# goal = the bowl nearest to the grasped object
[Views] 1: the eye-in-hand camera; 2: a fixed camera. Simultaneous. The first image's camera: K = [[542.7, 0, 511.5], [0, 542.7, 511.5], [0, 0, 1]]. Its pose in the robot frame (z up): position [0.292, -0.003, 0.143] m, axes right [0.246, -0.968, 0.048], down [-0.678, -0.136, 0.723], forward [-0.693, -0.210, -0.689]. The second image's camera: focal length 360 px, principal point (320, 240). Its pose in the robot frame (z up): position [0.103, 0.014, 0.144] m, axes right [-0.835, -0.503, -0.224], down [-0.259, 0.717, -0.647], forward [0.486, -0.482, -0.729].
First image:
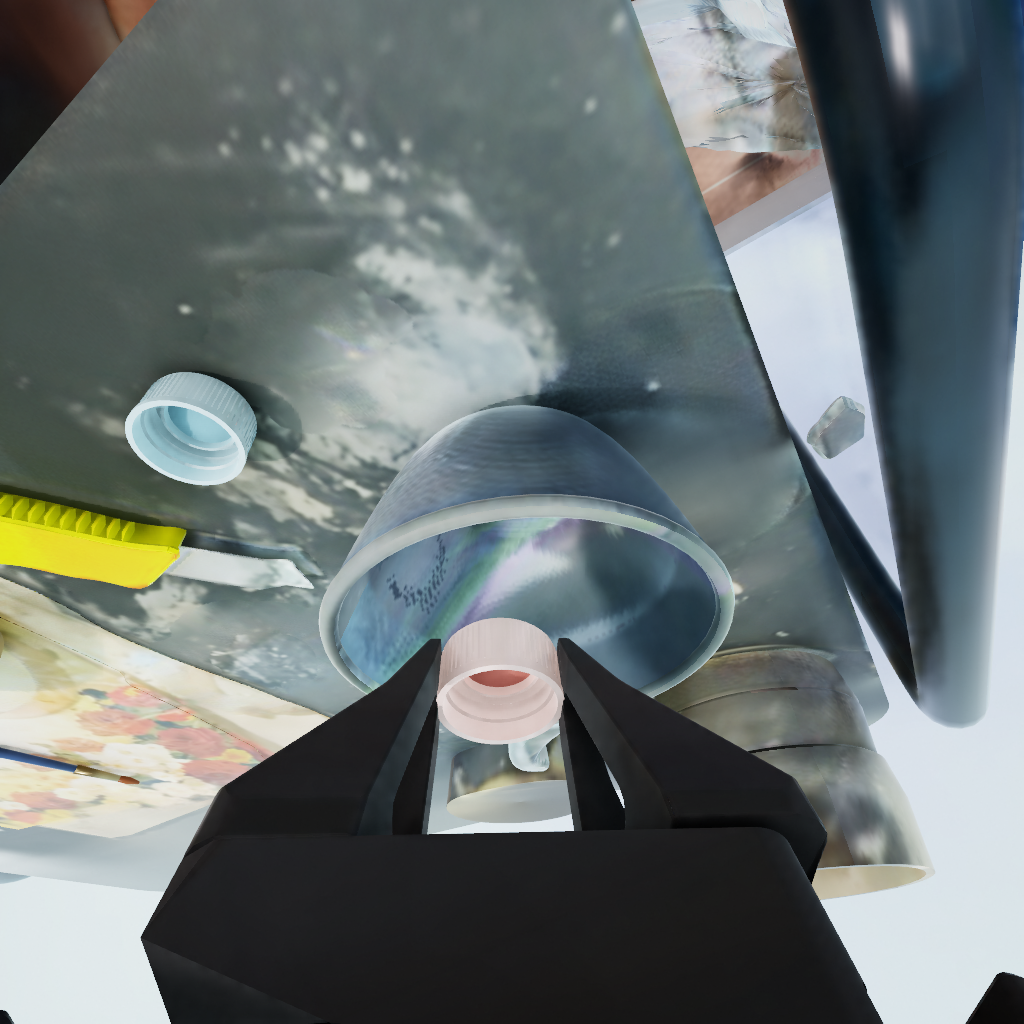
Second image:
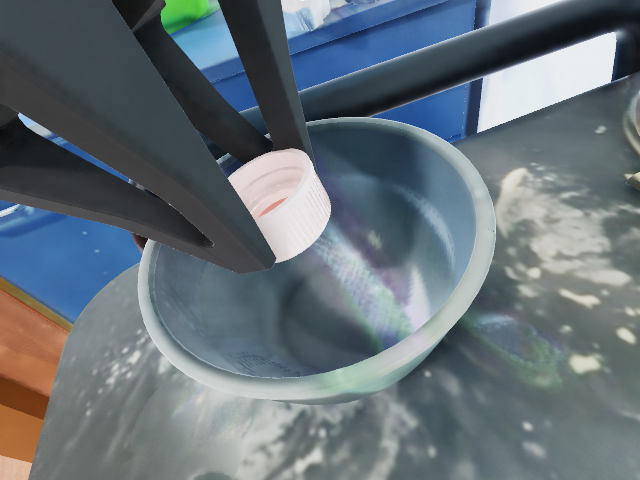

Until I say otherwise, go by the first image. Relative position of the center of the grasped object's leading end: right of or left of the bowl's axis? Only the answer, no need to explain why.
left
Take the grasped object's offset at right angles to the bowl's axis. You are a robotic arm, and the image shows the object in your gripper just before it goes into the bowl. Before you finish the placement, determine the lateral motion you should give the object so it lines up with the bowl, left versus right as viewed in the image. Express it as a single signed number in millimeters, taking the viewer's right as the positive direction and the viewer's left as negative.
+8.1 mm
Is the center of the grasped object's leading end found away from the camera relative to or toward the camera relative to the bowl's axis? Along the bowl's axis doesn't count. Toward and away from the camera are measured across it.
toward
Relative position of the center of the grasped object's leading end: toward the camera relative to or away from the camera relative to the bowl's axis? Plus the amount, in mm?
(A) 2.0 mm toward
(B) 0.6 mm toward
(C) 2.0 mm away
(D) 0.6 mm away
A
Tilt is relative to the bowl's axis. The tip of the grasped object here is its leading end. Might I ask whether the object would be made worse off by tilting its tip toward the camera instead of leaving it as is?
No
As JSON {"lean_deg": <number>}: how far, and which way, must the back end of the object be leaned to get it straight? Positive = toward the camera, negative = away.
{"lean_deg": -11.4}
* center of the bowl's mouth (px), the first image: (528, 647)
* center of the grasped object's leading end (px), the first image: (499, 655)
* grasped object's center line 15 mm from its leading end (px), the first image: (500, 703)
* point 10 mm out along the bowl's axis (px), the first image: (531, 681)
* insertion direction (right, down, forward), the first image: [-0.05, -0.72, 0.69]
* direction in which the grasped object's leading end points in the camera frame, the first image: [-0.04, -0.57, 0.82]
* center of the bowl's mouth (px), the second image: (302, 213)
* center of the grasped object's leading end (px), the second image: (285, 225)
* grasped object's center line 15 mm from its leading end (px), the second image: (259, 188)
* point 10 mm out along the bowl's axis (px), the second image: (293, 189)
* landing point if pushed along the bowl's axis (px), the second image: (288, 232)
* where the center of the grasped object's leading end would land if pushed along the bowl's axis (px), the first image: (498, 645)
